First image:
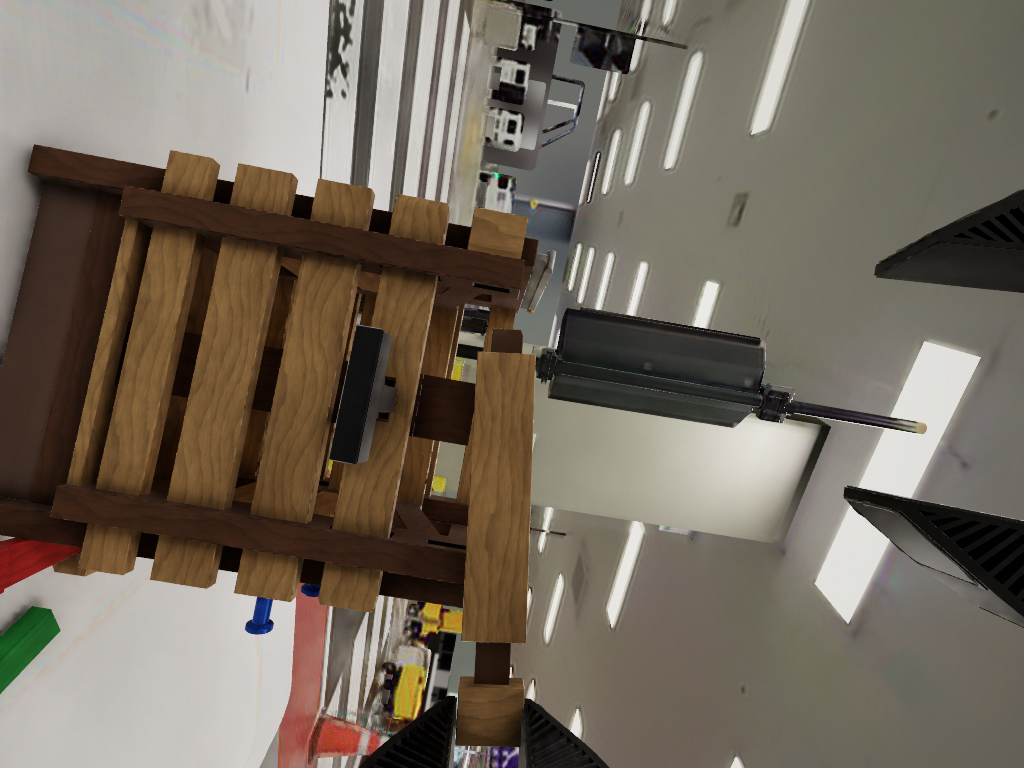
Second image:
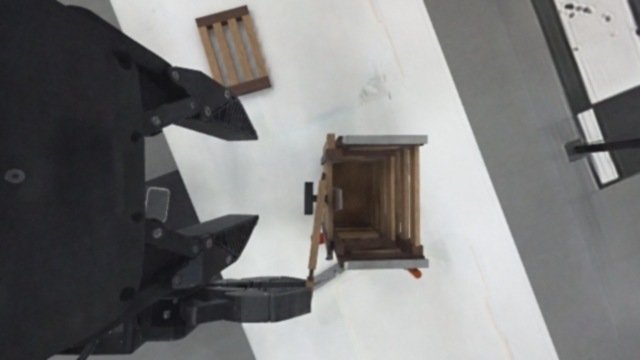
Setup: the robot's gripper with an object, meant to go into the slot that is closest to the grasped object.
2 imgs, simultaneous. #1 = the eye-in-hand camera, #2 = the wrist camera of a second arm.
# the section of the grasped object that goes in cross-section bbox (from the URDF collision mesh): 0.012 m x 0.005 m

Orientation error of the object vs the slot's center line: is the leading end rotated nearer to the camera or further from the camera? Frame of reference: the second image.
Further

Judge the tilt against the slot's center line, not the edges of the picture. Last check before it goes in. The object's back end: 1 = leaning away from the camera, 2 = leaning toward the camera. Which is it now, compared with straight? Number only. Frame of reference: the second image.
2

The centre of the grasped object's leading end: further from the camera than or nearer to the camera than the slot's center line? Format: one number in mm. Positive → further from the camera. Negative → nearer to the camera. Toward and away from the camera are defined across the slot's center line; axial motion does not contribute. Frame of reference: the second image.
-10.1

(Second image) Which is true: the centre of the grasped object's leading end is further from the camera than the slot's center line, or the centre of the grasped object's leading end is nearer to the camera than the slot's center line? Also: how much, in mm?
Nearer, 10.1 mm

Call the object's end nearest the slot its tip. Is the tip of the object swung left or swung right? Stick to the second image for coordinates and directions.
It's swung right.

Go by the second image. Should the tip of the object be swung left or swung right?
It should be swung left.

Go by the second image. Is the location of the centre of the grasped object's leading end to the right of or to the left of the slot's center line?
Left
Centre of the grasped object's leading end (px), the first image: [507, 330]
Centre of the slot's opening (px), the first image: [491, 288]
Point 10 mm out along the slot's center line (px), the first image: [487, 312]
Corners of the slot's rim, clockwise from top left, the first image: [473, 283], [509, 289], [508, 293], [474, 286]
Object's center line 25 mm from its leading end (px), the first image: [504, 393]
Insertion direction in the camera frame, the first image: [0.17, -0.98, 0.05]
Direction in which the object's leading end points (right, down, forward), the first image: [0.04, -0.98, 0.19]
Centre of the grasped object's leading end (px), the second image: [323, 172]
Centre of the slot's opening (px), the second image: [331, 159]
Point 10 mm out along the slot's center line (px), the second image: [331, 167]
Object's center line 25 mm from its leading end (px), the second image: [321, 193]
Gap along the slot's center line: 17.5 mm
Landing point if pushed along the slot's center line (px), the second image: [323, 158]
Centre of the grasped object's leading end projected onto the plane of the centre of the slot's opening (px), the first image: [515, 286]
